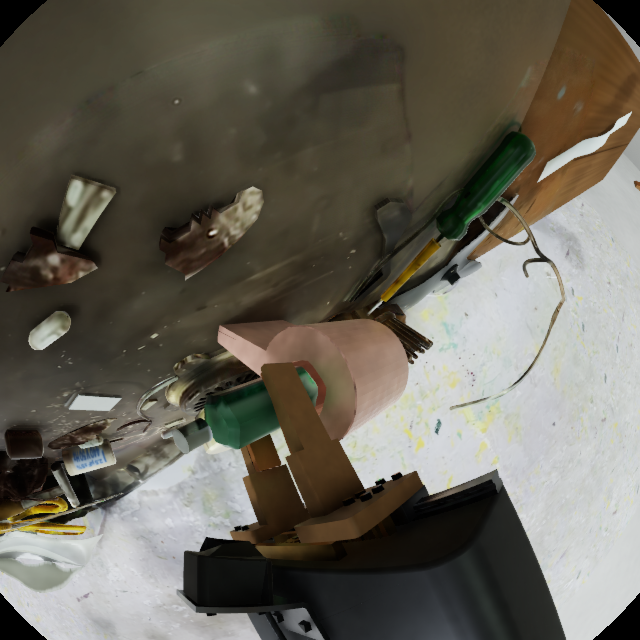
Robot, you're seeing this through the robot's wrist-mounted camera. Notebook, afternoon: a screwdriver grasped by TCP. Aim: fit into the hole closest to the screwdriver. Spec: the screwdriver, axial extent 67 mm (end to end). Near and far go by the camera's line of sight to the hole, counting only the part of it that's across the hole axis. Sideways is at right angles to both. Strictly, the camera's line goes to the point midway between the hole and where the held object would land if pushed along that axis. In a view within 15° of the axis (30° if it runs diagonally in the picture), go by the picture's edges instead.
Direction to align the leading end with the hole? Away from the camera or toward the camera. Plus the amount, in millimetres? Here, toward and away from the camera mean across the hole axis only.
Away, 2.6 mm

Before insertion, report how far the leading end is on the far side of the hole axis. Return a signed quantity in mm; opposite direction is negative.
-2.6
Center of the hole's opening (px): x=301, y=389
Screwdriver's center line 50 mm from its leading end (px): x=215, y=425
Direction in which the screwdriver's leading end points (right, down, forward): [0.60, -0.13, 0.79]
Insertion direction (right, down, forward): [0.63, -0.06, 0.77]
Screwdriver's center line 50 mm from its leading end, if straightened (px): x=212, y=415
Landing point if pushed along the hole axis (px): x=305, y=386
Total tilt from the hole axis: 4°
